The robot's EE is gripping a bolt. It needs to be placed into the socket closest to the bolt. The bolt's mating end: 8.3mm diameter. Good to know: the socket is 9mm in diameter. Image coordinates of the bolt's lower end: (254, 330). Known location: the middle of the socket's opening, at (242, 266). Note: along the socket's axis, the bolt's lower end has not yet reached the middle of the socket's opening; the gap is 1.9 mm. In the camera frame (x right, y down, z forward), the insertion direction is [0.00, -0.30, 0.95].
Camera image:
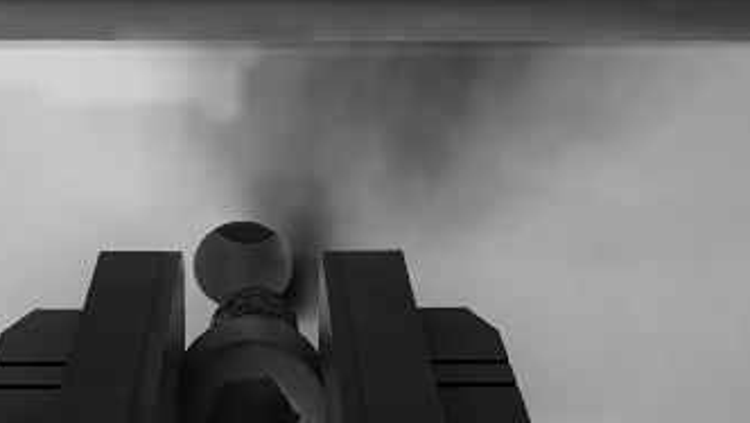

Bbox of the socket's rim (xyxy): [195, 222, 290, 309]
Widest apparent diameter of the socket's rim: 96 px
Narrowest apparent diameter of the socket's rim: 86 px
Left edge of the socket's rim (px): (194, 263)
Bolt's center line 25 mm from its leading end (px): (250, 408)
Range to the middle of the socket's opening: 17.8 cm
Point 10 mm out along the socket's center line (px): (239, 319)
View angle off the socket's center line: 27 degrees
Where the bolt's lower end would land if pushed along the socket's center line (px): (254, 319)
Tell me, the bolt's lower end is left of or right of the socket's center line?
Right
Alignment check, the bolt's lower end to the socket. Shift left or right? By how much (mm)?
Left, 1.4 mm
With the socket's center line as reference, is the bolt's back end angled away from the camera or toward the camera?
Toward
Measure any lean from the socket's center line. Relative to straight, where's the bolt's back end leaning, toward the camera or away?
It's leaning toward the camera.
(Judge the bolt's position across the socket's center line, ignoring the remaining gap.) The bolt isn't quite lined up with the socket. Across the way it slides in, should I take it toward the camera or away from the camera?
toward
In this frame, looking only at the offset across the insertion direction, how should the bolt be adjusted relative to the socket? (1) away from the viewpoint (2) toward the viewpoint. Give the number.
2
